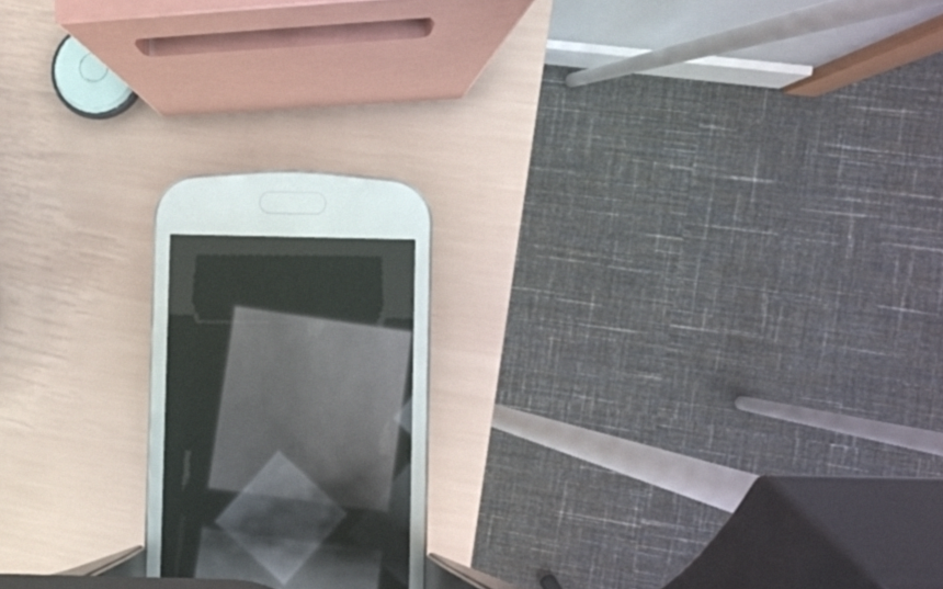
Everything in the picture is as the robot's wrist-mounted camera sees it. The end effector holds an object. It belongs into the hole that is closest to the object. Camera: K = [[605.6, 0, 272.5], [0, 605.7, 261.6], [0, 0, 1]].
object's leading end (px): [293, 169]
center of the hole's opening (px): [281, 38]
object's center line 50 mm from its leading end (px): [288, 374]
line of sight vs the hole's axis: 69°
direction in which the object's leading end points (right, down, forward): [0.02, -1.00, 0.03]
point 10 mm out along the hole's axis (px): [283, 79]
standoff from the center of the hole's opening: 31.1 mm
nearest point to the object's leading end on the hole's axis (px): [285, 167]
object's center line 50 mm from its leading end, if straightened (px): [300, 374]
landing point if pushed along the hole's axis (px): [289, 43]
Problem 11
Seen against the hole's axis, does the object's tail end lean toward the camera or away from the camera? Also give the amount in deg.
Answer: toward, 1°
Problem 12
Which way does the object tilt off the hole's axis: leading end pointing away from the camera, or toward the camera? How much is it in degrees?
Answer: away, 1°
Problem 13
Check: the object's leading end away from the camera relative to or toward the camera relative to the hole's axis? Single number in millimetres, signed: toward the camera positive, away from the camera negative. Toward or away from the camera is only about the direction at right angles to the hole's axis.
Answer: -3.7
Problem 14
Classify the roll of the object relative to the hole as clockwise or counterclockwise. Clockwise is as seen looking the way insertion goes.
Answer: clockwise
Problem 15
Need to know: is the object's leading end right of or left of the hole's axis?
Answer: right
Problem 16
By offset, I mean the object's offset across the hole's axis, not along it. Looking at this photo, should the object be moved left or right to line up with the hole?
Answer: It should be moved left.
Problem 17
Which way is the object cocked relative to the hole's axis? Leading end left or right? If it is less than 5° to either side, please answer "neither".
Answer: neither
